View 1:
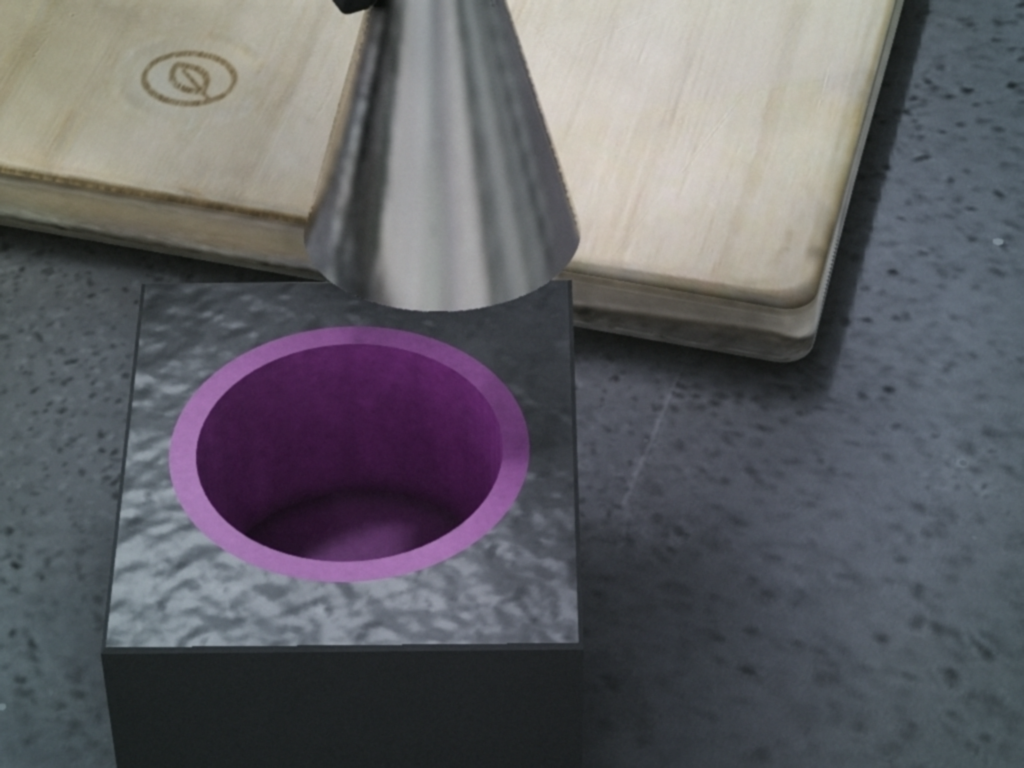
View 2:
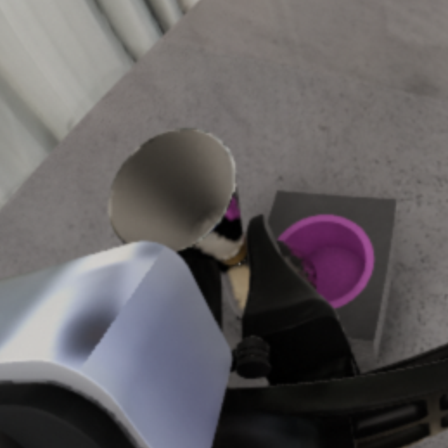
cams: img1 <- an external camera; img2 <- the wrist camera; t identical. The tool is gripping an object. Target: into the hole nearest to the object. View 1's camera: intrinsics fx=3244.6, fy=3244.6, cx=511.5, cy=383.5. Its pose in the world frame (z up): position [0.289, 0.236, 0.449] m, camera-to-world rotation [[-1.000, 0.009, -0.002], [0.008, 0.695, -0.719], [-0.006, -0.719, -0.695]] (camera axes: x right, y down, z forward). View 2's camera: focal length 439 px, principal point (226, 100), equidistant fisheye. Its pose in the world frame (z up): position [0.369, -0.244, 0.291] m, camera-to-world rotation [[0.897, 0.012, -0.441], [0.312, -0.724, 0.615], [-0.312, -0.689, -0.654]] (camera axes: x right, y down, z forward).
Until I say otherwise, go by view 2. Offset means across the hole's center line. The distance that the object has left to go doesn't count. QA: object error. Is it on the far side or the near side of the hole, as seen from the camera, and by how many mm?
Near side, 11.3 mm
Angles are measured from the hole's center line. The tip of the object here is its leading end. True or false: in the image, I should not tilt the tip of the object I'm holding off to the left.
False
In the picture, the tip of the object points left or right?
right
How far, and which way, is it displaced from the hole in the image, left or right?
28.8 mm left
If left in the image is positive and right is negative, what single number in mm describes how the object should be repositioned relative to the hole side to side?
-28.8 mm
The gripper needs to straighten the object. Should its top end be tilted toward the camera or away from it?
away
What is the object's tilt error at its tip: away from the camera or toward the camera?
The tip is off by 6° away from the camera.
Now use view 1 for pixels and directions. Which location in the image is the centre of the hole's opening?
(349, 449)
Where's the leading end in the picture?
(442, 232)
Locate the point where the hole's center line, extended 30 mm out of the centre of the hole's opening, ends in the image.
(342, 318)
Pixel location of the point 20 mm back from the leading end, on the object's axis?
(439, 132)
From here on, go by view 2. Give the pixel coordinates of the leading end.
(271, 283)
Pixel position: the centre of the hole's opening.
(320, 260)
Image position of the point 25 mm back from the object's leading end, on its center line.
(256, 271)
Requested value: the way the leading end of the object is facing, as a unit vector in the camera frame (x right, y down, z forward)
[0.35, 0.59, 0.73]
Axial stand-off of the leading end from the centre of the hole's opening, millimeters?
25.2 mm
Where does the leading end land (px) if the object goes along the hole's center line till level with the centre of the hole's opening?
(281, 299)
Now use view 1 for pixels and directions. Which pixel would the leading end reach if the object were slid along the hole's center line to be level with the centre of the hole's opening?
(445, 340)
